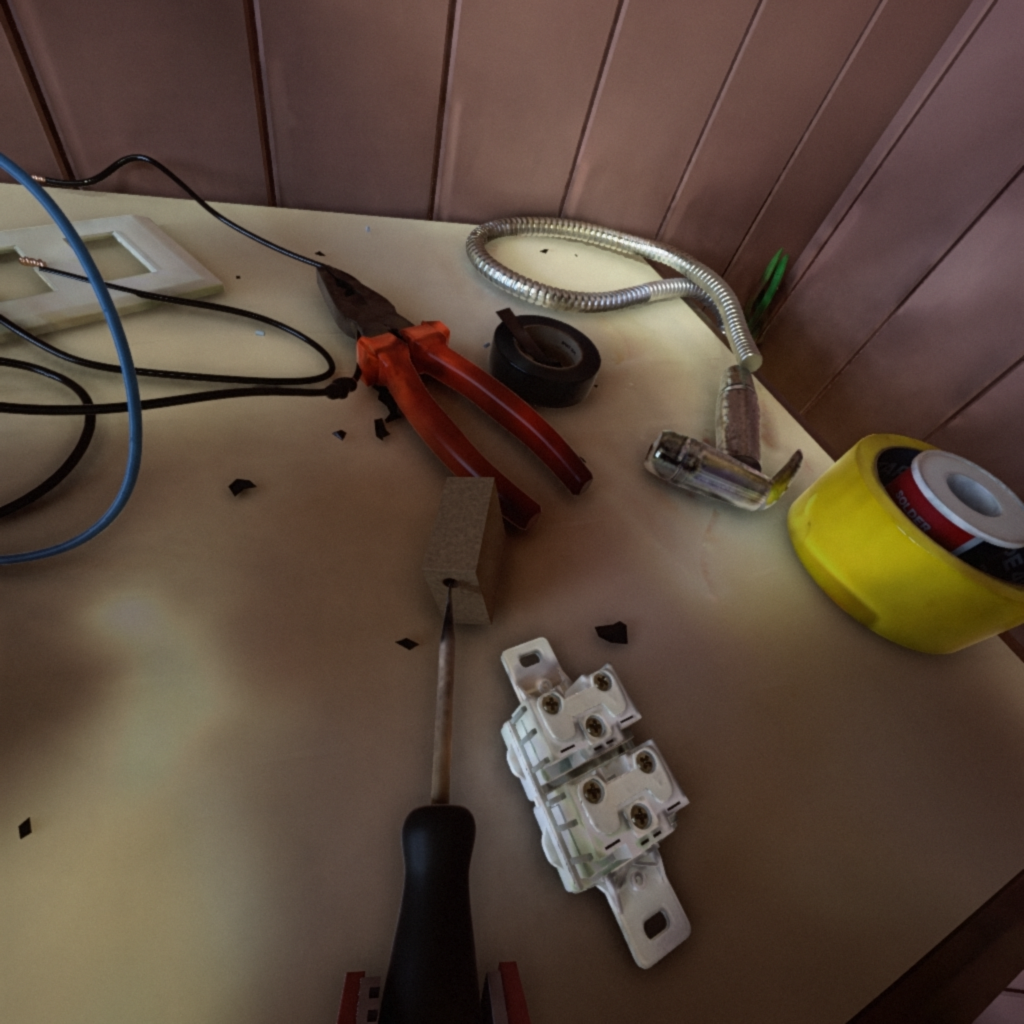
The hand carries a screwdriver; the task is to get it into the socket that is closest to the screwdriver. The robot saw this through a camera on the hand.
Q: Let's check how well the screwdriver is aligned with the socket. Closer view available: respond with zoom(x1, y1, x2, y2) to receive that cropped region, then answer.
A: zoom(370, 510, 520, 660)
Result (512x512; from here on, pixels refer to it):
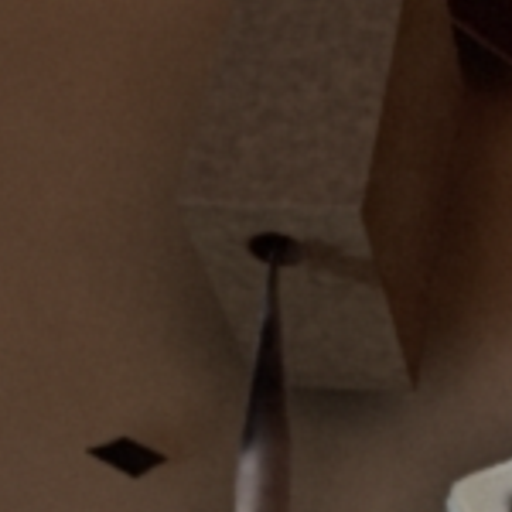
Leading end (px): (274, 259)
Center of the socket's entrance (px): (277, 249)
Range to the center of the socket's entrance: 16.9 cm
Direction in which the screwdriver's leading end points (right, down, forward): [-0.03, -0.79, 0.61]
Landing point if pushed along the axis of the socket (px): (279, 239)

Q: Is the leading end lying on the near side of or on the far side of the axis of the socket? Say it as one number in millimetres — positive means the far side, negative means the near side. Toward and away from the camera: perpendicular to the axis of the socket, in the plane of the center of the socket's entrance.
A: -2.0

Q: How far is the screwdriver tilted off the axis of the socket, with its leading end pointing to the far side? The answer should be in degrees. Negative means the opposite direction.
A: -1

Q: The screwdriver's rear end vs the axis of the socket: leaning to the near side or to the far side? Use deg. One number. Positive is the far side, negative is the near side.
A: 1

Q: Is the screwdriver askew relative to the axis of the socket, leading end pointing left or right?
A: Left
